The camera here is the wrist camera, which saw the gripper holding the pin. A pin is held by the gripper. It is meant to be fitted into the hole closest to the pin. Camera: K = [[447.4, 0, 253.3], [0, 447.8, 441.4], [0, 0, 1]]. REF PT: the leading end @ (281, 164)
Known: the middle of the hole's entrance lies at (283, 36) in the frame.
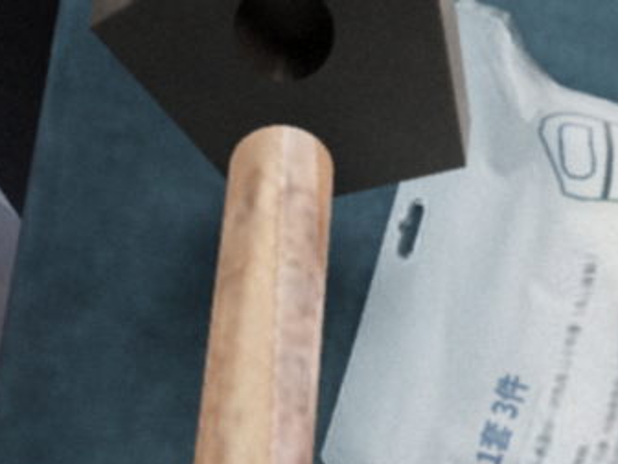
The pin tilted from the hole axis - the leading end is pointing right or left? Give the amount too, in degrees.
left, 1°
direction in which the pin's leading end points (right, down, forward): [0.09, -0.98, 0.17]
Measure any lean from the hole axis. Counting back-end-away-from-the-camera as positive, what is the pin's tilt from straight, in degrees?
-6 degrees
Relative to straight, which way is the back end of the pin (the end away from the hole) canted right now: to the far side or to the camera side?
Camera side
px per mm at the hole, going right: 3.7
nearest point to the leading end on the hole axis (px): (264, 179)
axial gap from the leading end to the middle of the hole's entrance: 40.5 mm
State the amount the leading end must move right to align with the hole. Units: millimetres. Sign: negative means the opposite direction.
-3.8
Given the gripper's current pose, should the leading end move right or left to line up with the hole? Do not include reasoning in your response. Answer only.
left
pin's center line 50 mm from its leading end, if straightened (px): (256, 362)
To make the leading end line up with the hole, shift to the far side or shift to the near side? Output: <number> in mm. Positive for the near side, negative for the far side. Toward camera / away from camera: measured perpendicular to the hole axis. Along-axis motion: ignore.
-6.6
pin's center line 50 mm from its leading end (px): (263, 356)
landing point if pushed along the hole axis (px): (301, 13)
